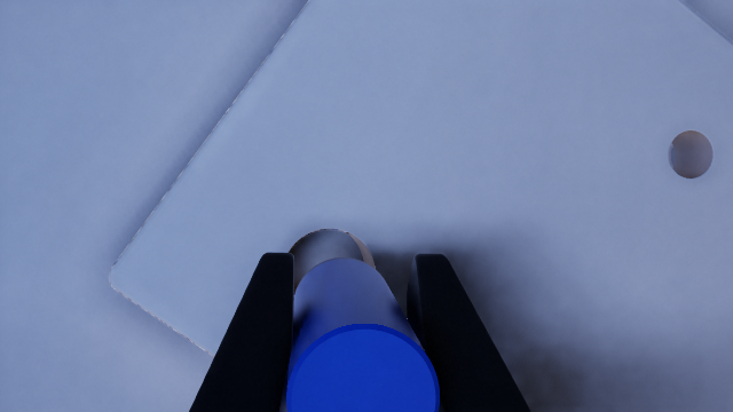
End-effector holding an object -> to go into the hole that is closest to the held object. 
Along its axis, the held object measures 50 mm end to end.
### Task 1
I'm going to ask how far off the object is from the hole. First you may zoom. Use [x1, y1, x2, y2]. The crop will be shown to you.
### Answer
[180, 132, 460, 412]
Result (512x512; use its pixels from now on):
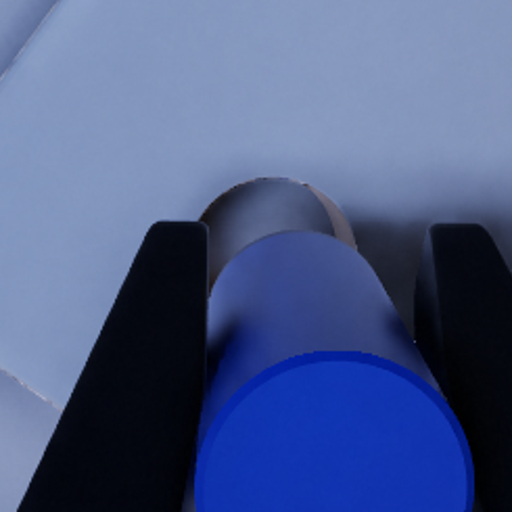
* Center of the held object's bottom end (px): [297, 318]
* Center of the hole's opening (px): [272, 263]
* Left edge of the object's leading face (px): [206, 318]
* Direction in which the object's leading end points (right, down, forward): [-0.07, -0.08, 0.99]
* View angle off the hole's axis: 9°

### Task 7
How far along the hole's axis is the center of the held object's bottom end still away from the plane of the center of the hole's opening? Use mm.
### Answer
Unclear when looking along the axis: roughly 4 to 20 mm. A side view would help.
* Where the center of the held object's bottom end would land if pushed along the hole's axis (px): [279, 296]

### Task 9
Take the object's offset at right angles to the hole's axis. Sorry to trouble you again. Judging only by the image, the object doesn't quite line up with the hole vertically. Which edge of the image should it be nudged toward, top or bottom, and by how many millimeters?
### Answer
Top, 3.3 mm

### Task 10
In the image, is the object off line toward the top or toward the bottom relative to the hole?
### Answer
Toward the bottom

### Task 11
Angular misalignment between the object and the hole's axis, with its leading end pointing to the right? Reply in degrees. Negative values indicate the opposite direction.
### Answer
+5

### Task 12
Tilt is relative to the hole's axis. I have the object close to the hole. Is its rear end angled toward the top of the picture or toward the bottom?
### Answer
Bottom
